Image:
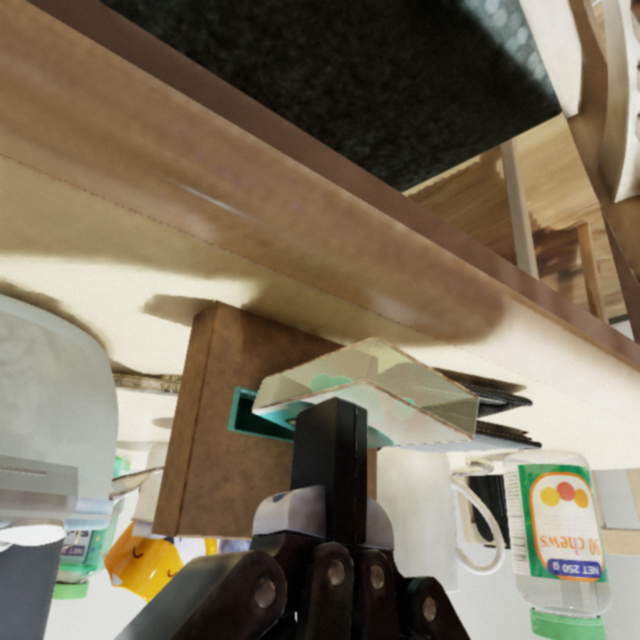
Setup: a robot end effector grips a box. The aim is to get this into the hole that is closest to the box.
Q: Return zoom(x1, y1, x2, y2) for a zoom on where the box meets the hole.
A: zoom(160, 230, 490, 560)
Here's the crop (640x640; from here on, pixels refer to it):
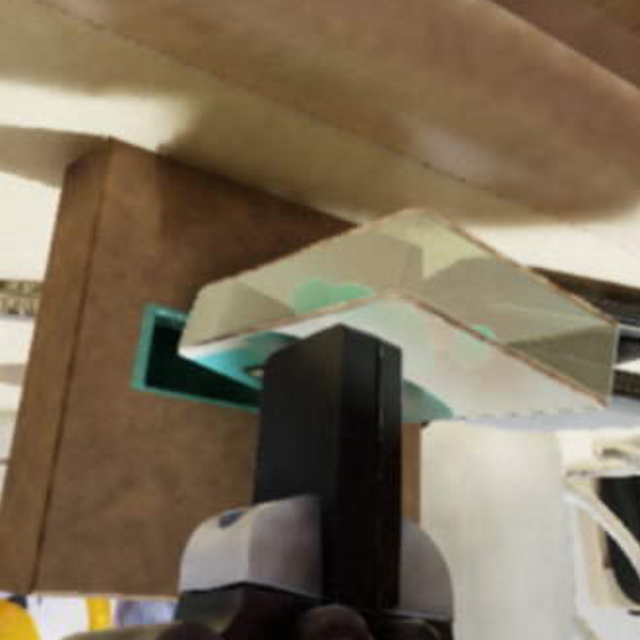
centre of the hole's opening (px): (242, 367)
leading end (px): (274, 358)
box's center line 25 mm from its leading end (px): (343, 343)
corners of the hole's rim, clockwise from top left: (153, 308), (326, 351), (322, 420), (143, 386)
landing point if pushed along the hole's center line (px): (259, 362)
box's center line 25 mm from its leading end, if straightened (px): (353, 340)

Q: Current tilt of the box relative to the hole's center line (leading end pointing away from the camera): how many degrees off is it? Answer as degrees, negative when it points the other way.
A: +6

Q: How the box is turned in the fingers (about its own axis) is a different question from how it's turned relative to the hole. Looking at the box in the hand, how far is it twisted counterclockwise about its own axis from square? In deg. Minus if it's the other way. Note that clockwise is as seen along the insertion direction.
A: -7

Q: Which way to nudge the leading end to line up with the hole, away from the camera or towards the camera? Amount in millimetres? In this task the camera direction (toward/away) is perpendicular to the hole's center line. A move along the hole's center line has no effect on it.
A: 4.6 mm towards

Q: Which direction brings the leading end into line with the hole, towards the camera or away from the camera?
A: towards

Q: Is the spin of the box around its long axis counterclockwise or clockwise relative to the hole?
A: clockwise

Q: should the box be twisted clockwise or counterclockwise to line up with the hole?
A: counterclockwise
